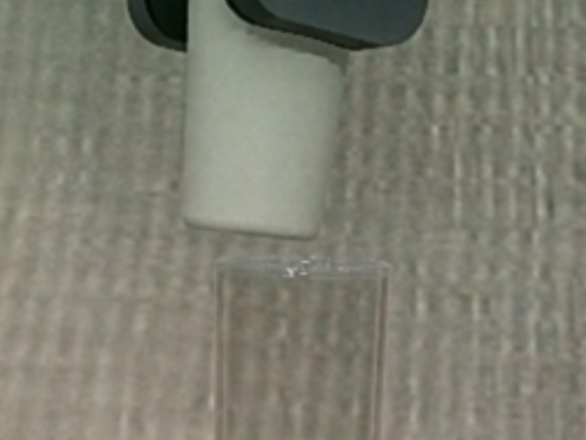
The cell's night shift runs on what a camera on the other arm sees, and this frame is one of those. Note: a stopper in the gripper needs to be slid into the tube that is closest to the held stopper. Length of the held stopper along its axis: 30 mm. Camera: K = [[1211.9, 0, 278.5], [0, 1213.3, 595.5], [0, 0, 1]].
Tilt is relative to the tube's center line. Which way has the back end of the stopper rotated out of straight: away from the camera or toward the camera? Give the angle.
Away from the camera, 4.0°
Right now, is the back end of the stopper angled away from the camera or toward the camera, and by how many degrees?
Away from the camera, 4.0 degrees
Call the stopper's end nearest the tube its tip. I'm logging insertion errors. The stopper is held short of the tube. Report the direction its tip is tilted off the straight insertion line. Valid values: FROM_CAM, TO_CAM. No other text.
TO_CAM
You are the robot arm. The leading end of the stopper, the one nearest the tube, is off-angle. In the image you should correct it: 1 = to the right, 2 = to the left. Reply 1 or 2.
1
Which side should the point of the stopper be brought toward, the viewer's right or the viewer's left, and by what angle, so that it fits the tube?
The viewer's right, 4.6°
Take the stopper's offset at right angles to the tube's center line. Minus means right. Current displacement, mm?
6.2 mm
